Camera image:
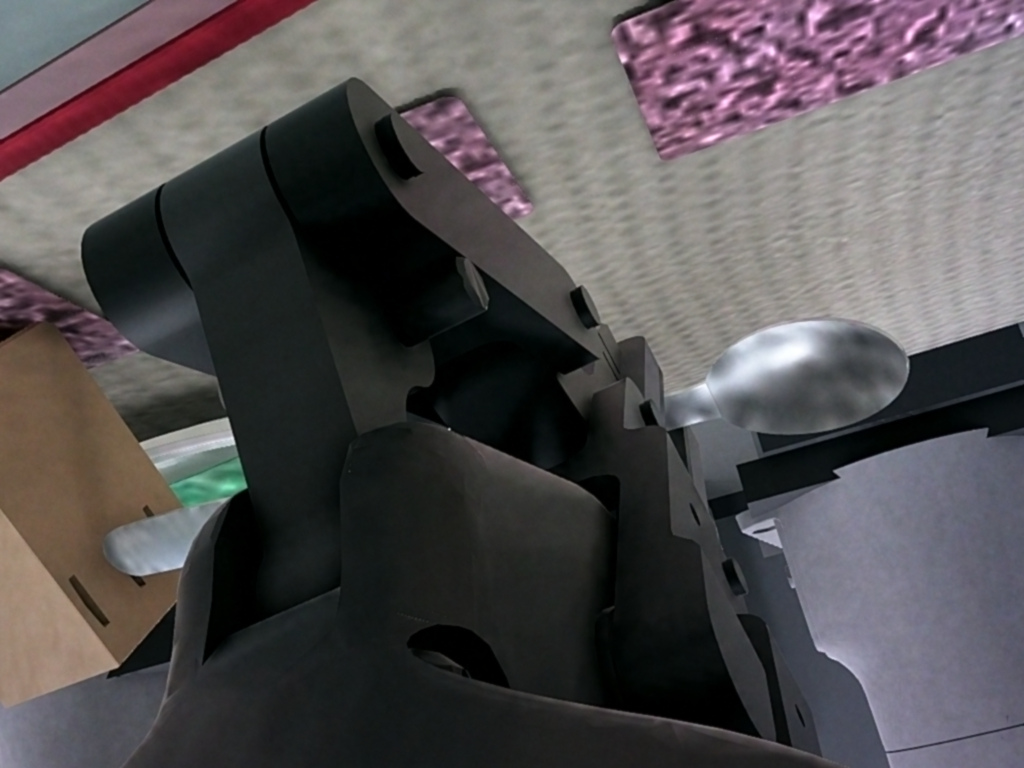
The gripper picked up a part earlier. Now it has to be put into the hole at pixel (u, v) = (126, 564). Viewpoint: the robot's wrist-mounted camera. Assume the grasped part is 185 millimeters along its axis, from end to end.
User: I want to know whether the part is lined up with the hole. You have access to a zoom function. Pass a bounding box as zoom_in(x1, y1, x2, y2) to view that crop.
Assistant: zoom_in(0, 370, 300, 670)
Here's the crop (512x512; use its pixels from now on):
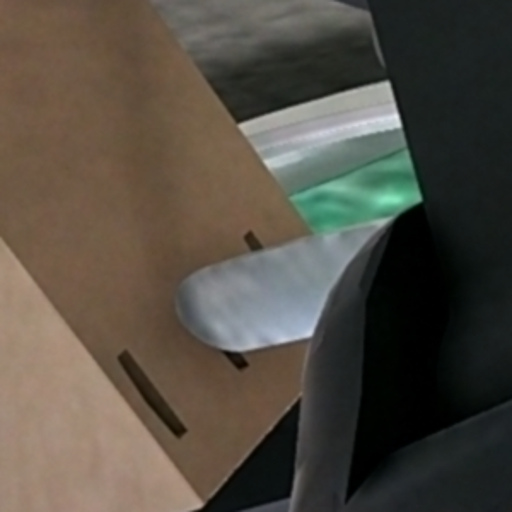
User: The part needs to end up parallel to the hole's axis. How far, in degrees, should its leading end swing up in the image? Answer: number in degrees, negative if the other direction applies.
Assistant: -5
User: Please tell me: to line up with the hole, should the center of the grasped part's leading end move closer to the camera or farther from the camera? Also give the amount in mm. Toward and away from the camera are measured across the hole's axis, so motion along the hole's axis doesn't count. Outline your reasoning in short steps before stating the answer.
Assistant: Leading end at (185,320), hole at (215,331)
Gap along the axis ≈ 5.7 mm
Pushed straight in, it lands at (156,332)
Its miss has a component of 54.5 px closer to the camera
Scale that way ≈ 5.71 px/mm
Offset = 54.5 / 5.71 = 9.5 mm
Final answer: Farther, 9.5 mm
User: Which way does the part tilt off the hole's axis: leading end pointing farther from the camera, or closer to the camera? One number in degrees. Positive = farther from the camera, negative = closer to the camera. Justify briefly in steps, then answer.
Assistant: Leading end at (185,320)
30 mm back along its center line: (326,283)
If it were straight, that would be at (344,252)
The difference has a component of 25.7 px closer to the camera
At about 5.62 px/mm, that's 25.7 / 5.62 = 4.6 mm
Its back end leans asin(4.6 / 30) = 9° that way, so its leading end points farther from the camera
Final answer: 9
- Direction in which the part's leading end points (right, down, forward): [-0.79, 0.24, 0.56]
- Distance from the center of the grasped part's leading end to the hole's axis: 10.0 mm
